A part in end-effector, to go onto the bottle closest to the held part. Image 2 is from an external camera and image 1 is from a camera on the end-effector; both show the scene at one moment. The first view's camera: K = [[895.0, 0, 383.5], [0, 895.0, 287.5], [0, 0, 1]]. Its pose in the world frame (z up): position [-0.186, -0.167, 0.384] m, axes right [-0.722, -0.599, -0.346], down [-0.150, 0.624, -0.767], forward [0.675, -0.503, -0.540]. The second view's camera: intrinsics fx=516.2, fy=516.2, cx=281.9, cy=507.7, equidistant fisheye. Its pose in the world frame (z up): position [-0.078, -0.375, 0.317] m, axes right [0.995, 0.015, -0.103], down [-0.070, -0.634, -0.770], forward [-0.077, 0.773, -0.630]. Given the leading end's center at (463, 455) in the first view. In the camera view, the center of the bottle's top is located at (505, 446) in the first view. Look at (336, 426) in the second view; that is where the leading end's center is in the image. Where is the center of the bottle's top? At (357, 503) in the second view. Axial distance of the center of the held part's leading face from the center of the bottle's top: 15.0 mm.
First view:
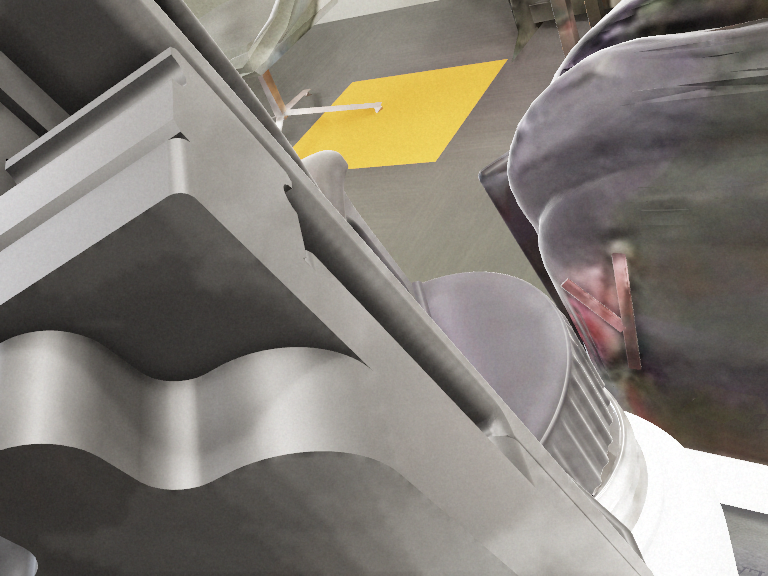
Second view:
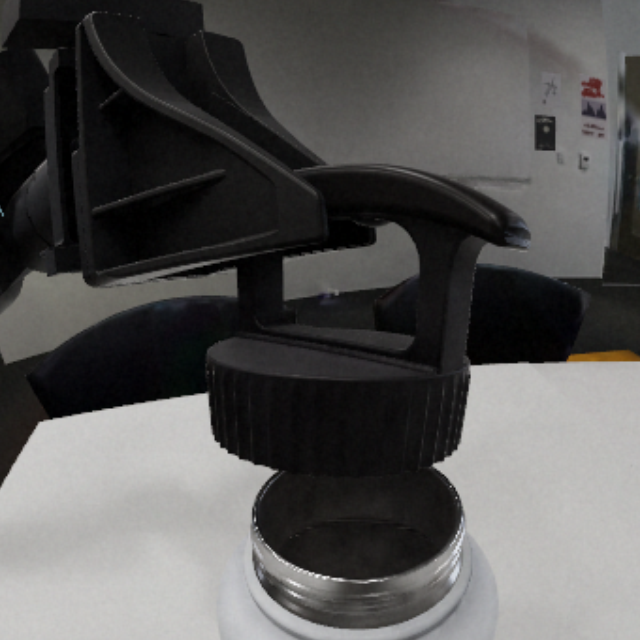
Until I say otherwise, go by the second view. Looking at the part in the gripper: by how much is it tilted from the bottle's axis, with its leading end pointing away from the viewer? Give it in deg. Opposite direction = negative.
-11

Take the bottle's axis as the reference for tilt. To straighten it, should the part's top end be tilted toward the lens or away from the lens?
Toward the lens, 11 degrees.

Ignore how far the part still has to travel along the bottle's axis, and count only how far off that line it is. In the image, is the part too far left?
Yes

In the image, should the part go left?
No

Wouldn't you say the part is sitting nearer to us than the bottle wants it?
No

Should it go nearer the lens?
Yes

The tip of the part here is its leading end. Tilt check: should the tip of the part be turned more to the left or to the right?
right

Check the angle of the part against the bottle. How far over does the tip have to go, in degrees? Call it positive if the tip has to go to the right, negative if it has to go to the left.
+4°

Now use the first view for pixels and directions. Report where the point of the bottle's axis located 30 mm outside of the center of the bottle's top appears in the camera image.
(468, 354)

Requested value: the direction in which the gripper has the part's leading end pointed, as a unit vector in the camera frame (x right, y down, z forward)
[0.52, 0.64, 0.56]

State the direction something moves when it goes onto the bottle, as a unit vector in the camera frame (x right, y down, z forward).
[0.35, 0.77, 0.54]

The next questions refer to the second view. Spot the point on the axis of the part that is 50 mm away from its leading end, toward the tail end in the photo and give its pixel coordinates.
(340, 241)

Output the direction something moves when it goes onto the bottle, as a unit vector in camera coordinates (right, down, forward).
[0.10, 0.77, 0.63]

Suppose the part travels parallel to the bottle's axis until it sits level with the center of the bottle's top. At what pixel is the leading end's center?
(338, 470)

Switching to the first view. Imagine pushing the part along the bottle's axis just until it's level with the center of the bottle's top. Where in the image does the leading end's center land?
(483, 499)
